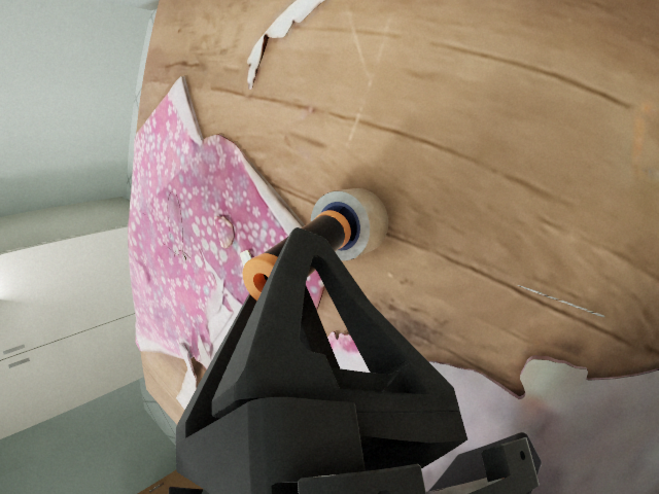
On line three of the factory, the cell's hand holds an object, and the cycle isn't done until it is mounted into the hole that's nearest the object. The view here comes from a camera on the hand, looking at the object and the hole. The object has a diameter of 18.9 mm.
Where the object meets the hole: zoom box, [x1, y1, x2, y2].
[210, 150, 380, 320]
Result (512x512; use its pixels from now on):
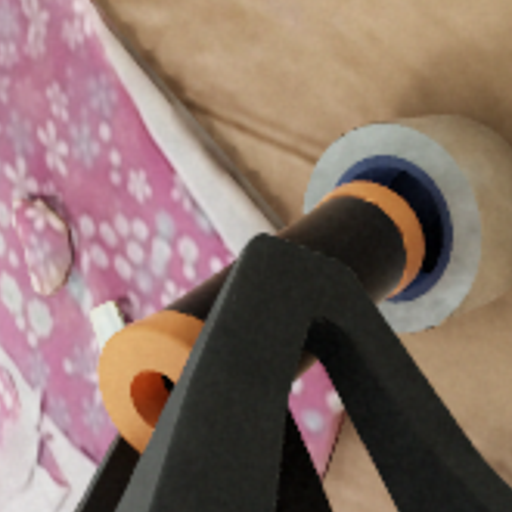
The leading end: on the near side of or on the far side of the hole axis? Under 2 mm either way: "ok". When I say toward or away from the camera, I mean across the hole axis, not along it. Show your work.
Leading end at (370, 237), hole at (387, 229)
Gap along the axis ≈ 3.0 mm
Pushed straight in, it lands at (380, 234)
Its miss has a component of 7.9 px to the far side
Scale that way ≈ 5.15 px/mm
Offset = 7.9 / 5.15 = 1.5 mm
Answer: ok
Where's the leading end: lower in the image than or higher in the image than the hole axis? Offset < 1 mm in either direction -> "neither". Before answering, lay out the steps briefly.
Leading end at (370, 237), hole at (387, 229)
Gap along the axis ≈ 3.0 mm
Pushed straight in, it lands at (380, 234)
Its miss has a component of 3.4 px toward the bottom of the picture
Scale that way ≈ 6.21 px/mm
Offset = 3.4 / 6.21 = 0.5 mm
Answer: neither
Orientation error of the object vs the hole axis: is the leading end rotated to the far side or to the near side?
Far side
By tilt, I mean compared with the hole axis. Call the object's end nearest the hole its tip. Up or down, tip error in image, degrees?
Up 12°
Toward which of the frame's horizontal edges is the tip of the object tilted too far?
Toward the top edge
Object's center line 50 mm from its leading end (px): (192, 376)
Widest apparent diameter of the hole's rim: 128 px
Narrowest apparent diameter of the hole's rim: 106 px
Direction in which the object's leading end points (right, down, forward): [0.43, -0.37, 0.82]
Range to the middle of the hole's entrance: 16.5 cm
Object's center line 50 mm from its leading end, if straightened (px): (143, 302)
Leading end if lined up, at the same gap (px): (377, 232)
